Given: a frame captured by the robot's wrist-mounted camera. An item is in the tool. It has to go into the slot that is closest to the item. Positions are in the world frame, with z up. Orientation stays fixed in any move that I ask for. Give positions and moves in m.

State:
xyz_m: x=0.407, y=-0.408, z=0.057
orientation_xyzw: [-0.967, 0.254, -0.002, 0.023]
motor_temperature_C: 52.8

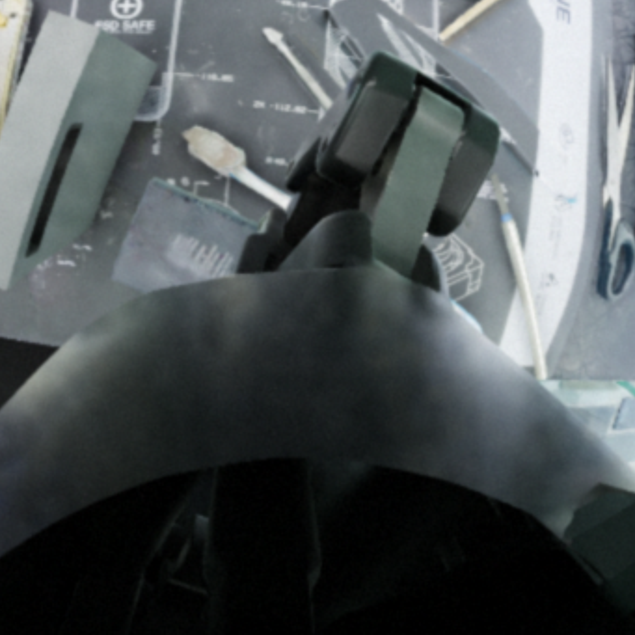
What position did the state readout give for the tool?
x=0.407, y=-0.408, z=0.057
